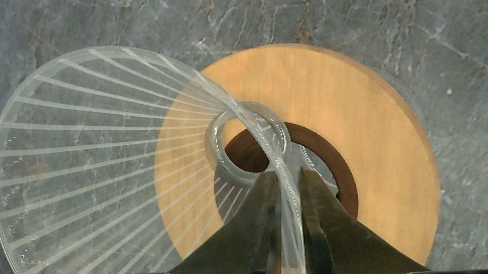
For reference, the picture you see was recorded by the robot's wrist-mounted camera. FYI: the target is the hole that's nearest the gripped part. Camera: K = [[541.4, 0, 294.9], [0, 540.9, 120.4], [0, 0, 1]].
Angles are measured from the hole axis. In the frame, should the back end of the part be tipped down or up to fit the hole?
up

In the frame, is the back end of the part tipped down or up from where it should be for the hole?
down

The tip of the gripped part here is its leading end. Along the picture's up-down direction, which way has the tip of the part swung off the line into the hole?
Upward

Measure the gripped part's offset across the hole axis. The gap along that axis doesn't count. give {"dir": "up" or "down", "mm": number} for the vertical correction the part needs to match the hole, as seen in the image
{"dir": "down", "mm": 22}

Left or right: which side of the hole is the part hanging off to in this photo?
left

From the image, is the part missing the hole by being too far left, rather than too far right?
Yes
